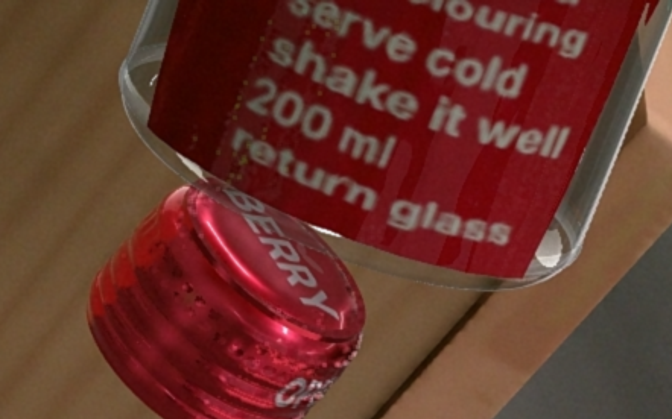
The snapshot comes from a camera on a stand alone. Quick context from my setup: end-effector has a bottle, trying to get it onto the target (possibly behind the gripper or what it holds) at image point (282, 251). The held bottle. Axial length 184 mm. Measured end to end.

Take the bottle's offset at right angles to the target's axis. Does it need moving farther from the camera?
Yes.
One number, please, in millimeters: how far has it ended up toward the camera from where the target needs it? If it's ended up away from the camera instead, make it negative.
+4 mm
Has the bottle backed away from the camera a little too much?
No
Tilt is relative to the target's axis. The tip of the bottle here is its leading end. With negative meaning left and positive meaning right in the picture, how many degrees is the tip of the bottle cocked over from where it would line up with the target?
18°
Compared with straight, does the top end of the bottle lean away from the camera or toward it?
away
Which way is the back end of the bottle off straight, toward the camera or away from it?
Away from the camera, by 4°.
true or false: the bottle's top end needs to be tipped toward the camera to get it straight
true
